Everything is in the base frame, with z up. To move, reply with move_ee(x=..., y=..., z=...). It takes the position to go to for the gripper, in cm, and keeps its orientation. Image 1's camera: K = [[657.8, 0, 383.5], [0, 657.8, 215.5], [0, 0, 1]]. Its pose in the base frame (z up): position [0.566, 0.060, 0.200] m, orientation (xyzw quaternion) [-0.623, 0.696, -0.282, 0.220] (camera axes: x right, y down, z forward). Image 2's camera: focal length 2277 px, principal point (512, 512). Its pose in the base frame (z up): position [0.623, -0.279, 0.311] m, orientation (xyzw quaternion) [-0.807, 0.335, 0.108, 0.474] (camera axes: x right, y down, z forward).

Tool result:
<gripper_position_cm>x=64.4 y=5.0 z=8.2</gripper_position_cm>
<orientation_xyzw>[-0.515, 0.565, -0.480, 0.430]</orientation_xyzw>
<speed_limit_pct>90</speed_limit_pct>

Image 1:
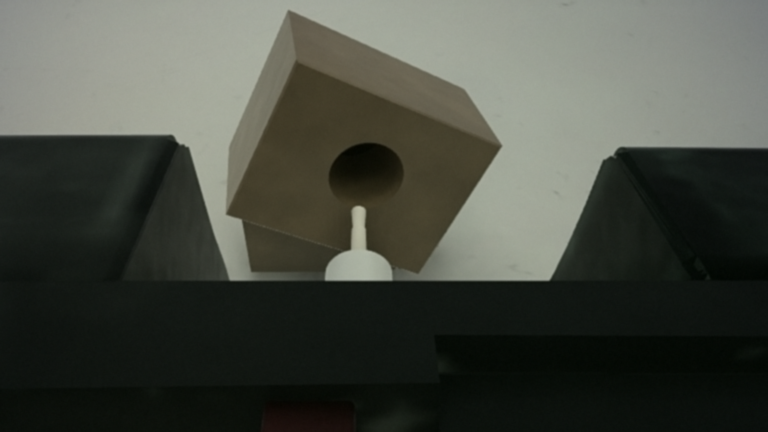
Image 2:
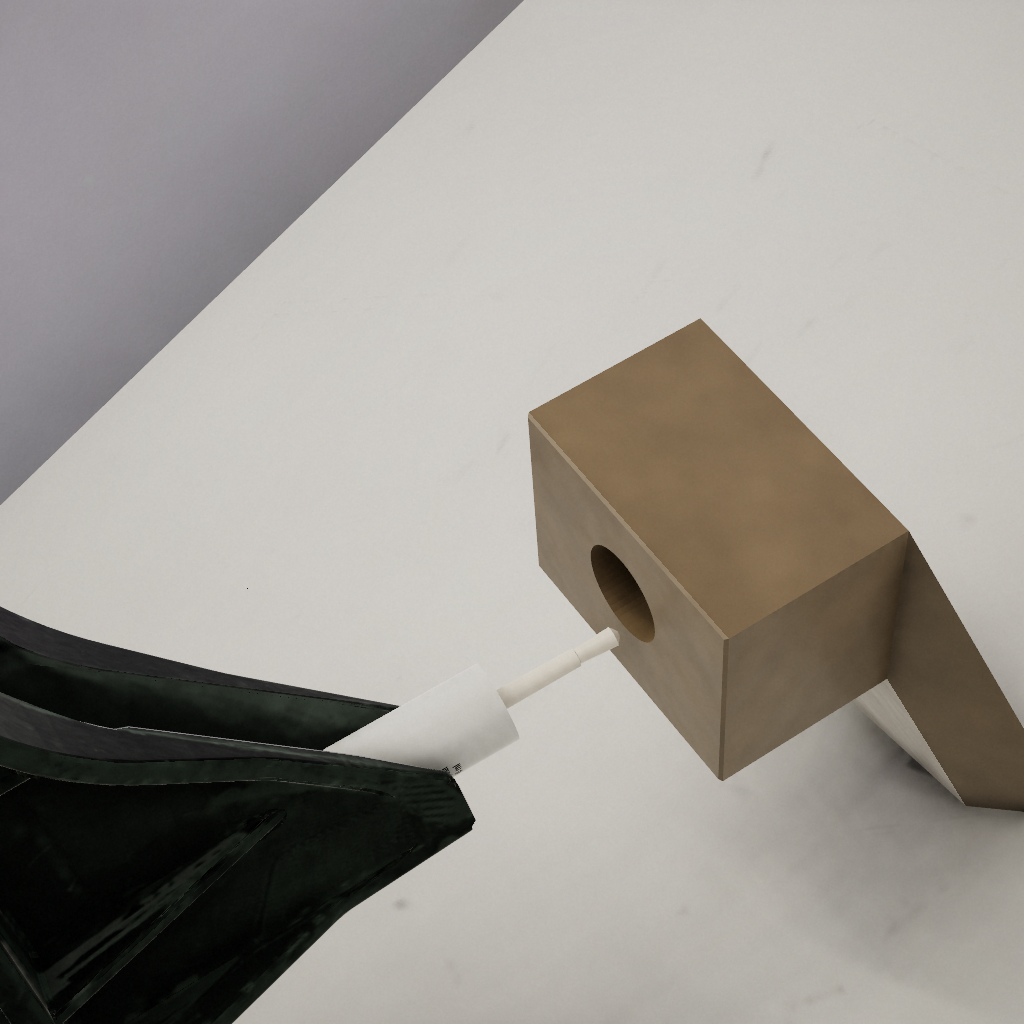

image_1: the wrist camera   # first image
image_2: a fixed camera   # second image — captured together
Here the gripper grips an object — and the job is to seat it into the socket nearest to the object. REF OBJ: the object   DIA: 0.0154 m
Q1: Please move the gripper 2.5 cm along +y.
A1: move_ee(x=64.4, y=7.5, z=8.2)
